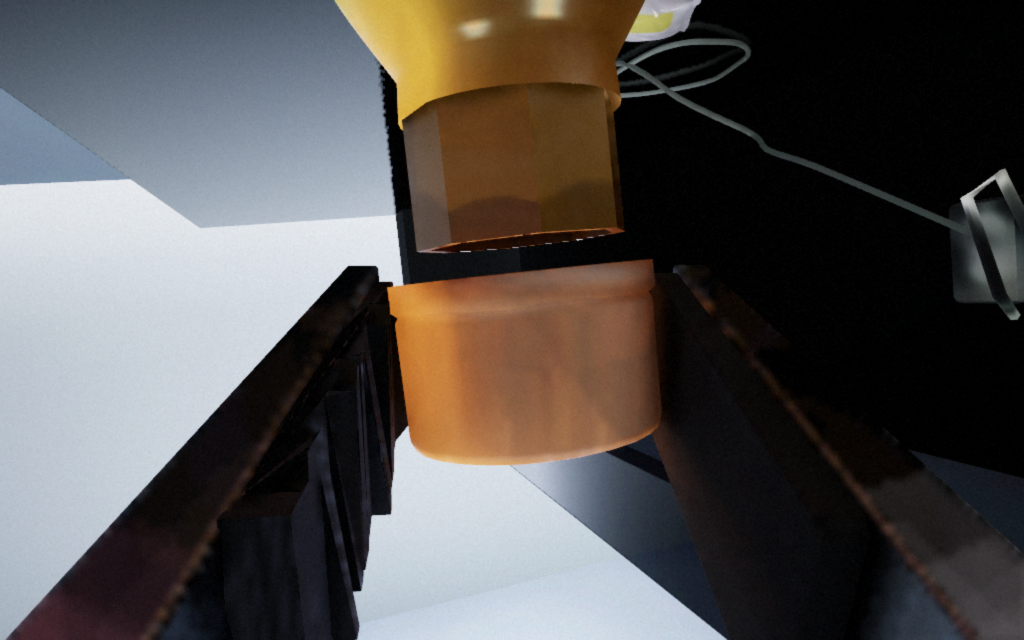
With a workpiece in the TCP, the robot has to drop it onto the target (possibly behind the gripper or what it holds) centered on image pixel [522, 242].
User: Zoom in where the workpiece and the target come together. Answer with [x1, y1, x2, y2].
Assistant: [300, 150, 770, 620]
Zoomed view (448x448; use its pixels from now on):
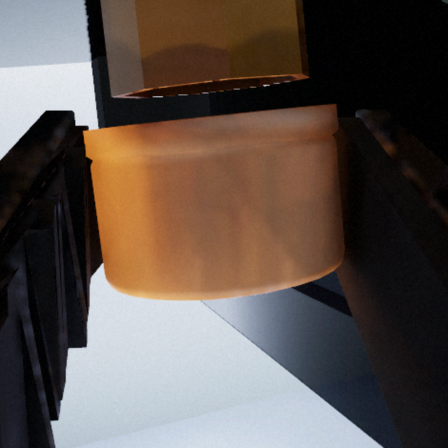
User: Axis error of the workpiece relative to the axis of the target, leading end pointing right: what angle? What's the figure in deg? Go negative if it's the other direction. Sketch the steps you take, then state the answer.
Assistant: Leading end at (209, 118)
10 mm back along its center line: (217, 197)
If it were straight, that would be at (217, 197)
The difference has a component of 0.5 px right
At about 8.0 px/mm, that's 0.5 / 8.0 = 0.1 mm
Its tail end leans asin(0.1 / 10) = 1° that way, so its leading end points left
=> -1
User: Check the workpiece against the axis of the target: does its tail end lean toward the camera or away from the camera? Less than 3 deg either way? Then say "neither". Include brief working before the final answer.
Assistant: If it were straight, the workpiece would be seen about 90° from end-on
It's seen about 89° from end-on
Its tail end leans 90 - 89 = 1° toward the camera, so its leading end points away from the camera
=> neither
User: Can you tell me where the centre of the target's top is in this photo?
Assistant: (211, 88)
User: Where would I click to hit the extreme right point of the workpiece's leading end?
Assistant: (334, 104)
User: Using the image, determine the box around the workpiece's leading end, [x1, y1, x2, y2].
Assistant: [83, 104, 336, 131]
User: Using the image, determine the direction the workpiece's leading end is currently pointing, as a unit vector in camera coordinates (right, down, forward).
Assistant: [-0.11, -0.99, -0.06]
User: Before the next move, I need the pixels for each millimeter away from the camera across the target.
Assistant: 0.4
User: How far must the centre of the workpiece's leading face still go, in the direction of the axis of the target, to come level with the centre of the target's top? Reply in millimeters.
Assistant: 3.8 mm
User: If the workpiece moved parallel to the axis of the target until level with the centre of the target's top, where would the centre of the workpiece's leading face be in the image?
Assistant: (206, 87)
